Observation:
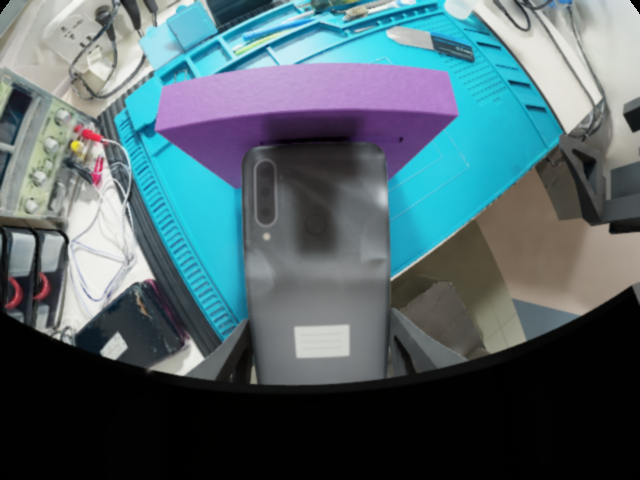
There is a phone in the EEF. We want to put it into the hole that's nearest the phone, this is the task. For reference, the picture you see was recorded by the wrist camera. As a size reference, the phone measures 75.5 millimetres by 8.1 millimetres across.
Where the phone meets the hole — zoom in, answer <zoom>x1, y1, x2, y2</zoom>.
<zoom>120, 40, 480, 400</zoom>
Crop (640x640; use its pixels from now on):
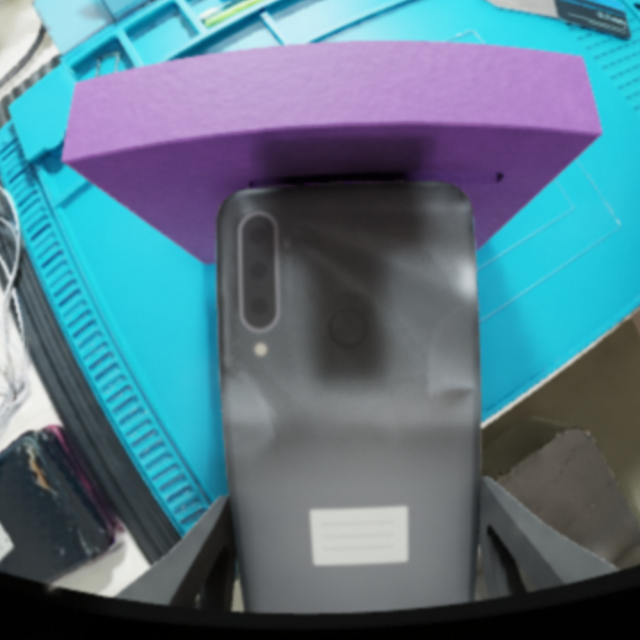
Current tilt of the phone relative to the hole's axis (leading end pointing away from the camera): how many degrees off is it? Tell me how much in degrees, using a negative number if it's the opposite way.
-4
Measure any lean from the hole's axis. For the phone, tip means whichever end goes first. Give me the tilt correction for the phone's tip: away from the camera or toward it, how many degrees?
Away from the camera, 4°
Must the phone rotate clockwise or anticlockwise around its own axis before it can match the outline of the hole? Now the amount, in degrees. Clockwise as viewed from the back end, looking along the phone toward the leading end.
0 degrees
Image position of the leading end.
[343, 184]
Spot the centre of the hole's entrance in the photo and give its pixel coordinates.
[378, 177]
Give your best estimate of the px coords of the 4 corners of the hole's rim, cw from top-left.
[246, 180], [506, 172], [498, 183], [252, 190]
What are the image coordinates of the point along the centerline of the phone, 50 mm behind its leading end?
[349, 354]
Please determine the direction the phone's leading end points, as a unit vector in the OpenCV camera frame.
[-0.04, -1.00, -0.04]
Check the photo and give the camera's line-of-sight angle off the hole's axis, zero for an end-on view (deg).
67 degrees
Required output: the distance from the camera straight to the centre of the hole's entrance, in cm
14.4 cm
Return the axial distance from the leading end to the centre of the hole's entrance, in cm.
0.16 cm
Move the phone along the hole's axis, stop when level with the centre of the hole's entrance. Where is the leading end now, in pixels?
[343, 179]
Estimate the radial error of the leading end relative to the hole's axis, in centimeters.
1.04 cm
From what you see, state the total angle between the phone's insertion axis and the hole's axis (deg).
4 degrees
